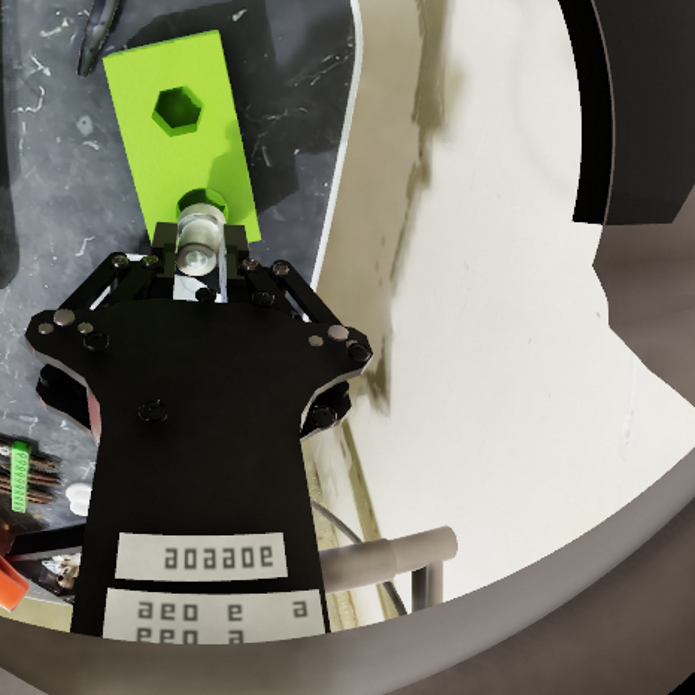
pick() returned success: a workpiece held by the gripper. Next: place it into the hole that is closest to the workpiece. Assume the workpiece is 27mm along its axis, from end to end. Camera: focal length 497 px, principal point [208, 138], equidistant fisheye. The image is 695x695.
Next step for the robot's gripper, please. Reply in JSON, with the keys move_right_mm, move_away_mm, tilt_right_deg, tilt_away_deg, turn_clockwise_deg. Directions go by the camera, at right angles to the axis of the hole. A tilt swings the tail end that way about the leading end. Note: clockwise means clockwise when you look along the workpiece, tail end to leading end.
{"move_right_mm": 0.3, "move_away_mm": -1.6, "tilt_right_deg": 1, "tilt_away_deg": -10, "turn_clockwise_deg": 0}
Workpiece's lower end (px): [201, 223]
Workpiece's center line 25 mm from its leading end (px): [201, 261]
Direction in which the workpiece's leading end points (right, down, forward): [-0.01, -0.41, 0.91]
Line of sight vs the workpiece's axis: 34°
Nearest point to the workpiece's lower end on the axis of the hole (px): [202, 220]
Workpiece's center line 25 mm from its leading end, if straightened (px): [202, 251]
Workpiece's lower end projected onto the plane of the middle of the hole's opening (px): [201, 217]
